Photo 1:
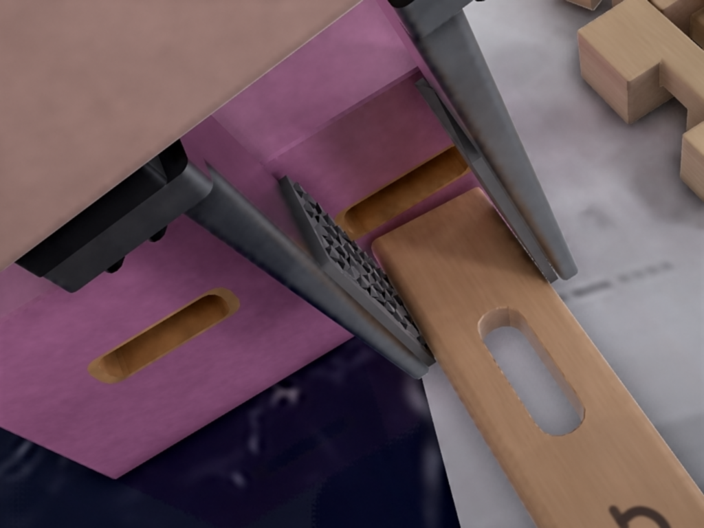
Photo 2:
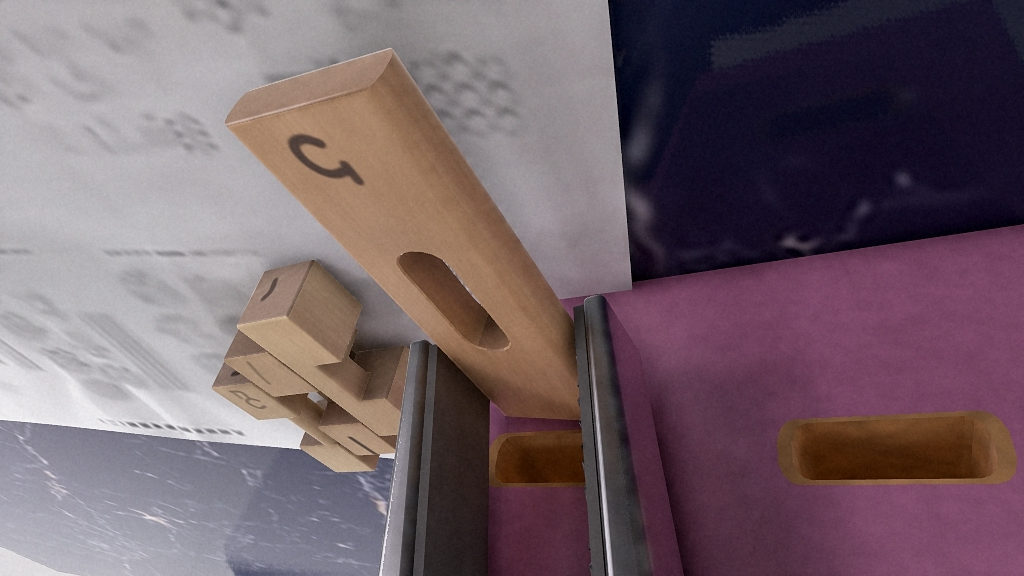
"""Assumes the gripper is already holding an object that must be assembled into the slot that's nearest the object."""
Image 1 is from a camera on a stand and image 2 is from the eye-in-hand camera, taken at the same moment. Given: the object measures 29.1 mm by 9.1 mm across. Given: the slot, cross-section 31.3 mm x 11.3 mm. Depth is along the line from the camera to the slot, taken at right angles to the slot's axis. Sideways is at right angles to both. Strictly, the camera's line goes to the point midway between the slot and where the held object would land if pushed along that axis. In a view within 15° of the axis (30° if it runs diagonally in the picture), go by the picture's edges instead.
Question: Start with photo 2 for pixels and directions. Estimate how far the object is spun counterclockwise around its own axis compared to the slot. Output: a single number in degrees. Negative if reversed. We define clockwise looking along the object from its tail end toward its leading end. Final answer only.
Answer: -6.1

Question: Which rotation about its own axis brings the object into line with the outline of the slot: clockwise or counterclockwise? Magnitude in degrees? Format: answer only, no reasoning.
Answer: 6.1 degrees counterclockwise

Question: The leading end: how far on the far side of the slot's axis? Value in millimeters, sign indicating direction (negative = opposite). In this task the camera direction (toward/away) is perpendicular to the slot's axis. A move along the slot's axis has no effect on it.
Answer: 9.9

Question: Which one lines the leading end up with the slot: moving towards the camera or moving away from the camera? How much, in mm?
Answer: 9.9 mm towards

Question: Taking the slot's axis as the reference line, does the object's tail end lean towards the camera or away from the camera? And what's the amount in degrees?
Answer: 1.1 degrees towards

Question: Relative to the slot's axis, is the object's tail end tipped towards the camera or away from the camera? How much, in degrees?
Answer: 1.1 degrees towards

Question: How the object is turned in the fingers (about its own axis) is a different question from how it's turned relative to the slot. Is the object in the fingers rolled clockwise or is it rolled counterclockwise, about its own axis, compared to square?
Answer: clockwise

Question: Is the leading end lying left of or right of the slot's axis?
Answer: right
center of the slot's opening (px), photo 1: [407, 190]
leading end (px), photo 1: [427, 222]
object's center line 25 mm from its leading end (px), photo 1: [481, 303]
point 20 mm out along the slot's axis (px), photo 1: [451, 256]
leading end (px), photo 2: [559, 401]
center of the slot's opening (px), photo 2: [559, 457]
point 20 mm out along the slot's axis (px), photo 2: [520, 414]
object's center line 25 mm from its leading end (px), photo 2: [512, 343]
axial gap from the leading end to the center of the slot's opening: 2.1 mm
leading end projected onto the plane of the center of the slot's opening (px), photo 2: [562, 406]
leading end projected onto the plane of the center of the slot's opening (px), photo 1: [423, 216]
